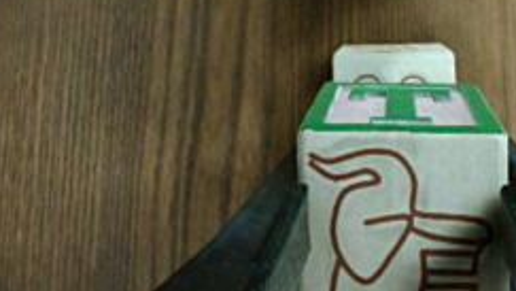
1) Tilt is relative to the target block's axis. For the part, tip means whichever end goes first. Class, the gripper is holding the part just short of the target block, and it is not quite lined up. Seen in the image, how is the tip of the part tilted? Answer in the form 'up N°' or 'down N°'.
up 5°
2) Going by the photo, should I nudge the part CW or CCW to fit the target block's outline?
Nudge it 2° CCW.
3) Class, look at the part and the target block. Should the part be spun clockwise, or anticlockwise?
anticlockwise
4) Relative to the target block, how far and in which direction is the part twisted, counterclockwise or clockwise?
It's twisted 2° clockwise.
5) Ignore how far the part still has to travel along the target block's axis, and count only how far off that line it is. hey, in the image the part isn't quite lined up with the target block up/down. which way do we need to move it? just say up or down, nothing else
up
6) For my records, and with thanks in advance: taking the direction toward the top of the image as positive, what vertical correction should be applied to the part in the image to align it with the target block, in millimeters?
+2.8 mm
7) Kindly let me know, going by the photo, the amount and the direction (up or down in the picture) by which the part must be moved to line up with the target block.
Up, 2.8 mm
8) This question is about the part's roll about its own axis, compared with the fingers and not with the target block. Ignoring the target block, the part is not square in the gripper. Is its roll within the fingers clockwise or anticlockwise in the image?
Clockwise
